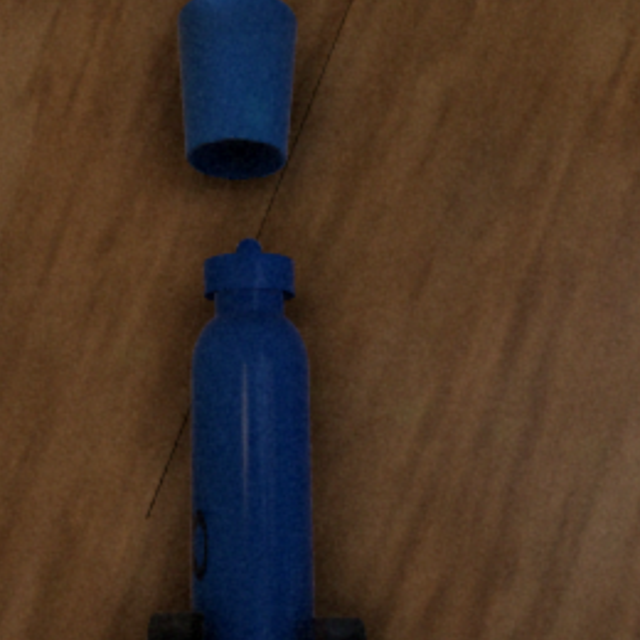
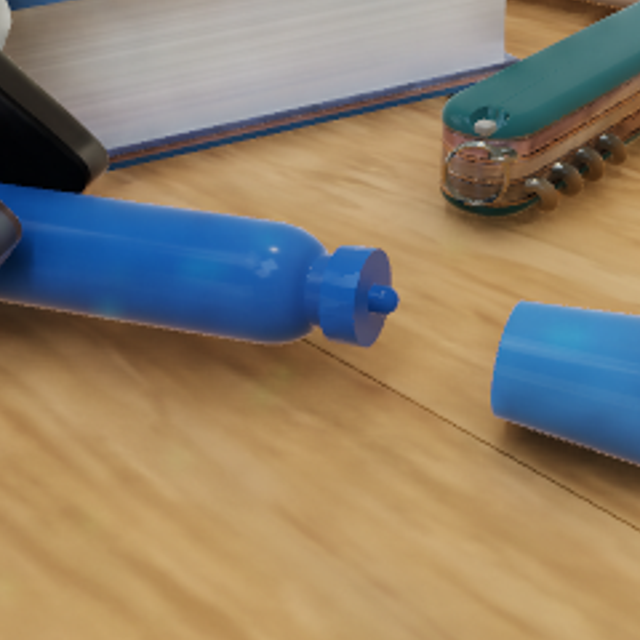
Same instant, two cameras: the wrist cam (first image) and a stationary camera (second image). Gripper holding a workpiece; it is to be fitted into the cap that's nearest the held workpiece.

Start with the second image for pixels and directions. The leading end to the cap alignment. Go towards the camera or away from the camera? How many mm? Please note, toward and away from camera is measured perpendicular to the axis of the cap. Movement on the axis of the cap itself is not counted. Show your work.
The second image: leading end at [398, 302], cap at [508, 358]
The first image: leading end at [248, 238], cap at [236, 160]
Let g be the gap along the axis, d the offset away from the second image's camera, and s the offset downward in the second image
s ≈ -4.0 mm
In the second image it looks 15.0 mm out along the axis: 0.98 g - 0.21 d = 15.0
In the first image it looks 1.8 mm across the axis (right is positive): -0.76 d + 0.65 s = 1.8
Solving: g = 14.1 mm, d = -5.8 mm
So: 5.8 mm away

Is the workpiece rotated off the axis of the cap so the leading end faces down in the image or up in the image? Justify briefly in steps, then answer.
Leading end at [398, 302]
50 mm back along its center line: [81, 254]
If it were straight, that would be at [80, 232]
The difference has a component of 20.6 px down in the image
At about 6.79 px/mm, that's 20.6 / 6.79 = 3.0 mm
Its rear end leans asin(3.0 / 50) = 3° that way, so its leading end points up in the image
So: up

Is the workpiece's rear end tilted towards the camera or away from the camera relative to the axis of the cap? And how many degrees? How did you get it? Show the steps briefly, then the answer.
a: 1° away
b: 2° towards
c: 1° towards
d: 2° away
Leading end at [398, 302]
50 mm back along its center line: [81, 254]
If it were straight, that would be at [80, 232]
The difference has a component of 5.3 px away from the camera
At about 3.92 px/mm, that's 5.3 / 3.92 = 1.4 mm
Its rear end leans asin(1.4 / 50) = 2° that way, so its leading end points towards the camera
So: d

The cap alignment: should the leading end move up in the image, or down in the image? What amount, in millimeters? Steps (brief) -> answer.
Leading end at [398, 302], cap at [508, 358]
Gap along the axis ≈ 14.1 mm
Pushed straight in, it lands at [506, 325]
Its miss has a component of 31.9 px up in the image
Scale that way ≈ 7.96 px/mm
Offset = 31.9 / 7.96 = 4.0 mm
So: 4.0 mm down
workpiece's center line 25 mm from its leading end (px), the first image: [250, 413]
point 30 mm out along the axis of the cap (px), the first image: [235, 356]
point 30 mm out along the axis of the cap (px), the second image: [298, 310]
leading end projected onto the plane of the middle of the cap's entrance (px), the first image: [249, 141]
